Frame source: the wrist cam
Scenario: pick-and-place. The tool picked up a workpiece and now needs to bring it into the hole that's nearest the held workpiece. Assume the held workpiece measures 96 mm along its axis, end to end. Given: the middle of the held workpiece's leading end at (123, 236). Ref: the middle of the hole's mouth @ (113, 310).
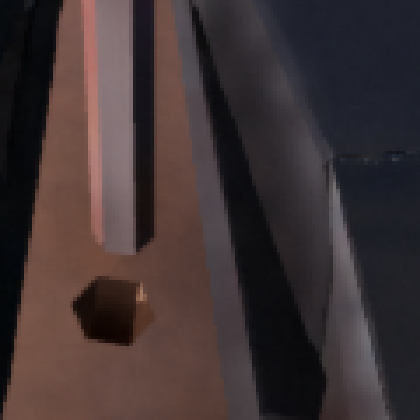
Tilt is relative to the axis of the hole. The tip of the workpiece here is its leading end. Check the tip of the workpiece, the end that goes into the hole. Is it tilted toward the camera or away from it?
Toward the camera
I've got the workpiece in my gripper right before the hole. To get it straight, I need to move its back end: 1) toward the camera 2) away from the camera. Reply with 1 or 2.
1
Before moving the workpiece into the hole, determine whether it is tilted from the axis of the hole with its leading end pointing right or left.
Right
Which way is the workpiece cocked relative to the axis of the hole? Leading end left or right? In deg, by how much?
Right, 5°
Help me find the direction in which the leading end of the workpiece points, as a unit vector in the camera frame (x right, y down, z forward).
[0.02, 0.74, 0.67]
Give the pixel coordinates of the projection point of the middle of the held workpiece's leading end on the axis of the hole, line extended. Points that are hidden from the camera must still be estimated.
(122, 237)
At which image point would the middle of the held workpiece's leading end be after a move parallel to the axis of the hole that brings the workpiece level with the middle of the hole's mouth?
(114, 309)
